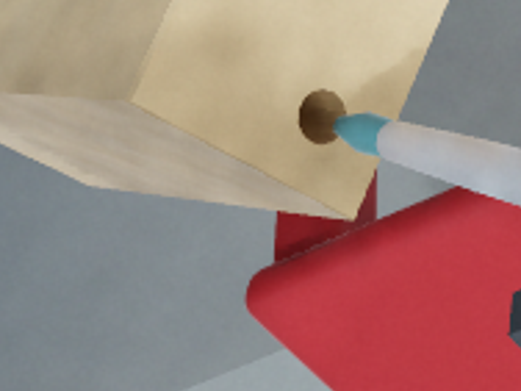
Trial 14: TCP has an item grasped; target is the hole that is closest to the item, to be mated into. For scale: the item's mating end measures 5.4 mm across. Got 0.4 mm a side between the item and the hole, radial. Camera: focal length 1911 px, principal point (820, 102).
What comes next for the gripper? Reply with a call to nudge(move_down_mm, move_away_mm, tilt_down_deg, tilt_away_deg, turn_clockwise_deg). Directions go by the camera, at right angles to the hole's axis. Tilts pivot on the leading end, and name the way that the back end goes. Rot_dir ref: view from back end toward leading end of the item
nudge(-0.8, -1.4, -6, 5, 0)
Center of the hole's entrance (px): (322, 116)
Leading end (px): (340, 125)
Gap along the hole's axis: 2 mm
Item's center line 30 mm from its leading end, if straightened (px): (510, 138)
